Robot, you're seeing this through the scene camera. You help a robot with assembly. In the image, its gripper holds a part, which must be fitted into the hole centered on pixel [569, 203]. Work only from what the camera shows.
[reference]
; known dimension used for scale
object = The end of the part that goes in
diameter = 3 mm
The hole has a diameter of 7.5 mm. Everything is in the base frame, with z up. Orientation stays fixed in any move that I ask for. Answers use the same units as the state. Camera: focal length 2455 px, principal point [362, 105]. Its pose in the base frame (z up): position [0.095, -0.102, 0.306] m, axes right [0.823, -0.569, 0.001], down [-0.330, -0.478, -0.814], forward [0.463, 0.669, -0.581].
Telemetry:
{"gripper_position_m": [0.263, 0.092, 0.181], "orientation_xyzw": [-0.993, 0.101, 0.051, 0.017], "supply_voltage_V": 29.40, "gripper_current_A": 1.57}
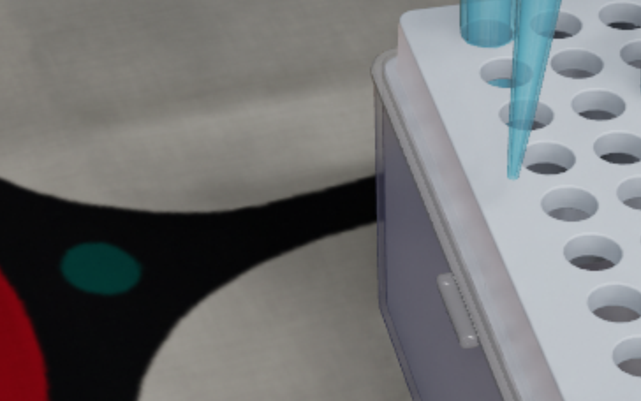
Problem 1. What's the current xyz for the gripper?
[0.263, 0.092, 0.181]
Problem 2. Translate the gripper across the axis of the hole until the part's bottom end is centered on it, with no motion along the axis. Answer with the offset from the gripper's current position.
[0.009, -0.001, 0.000]
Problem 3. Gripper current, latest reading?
1.57 A
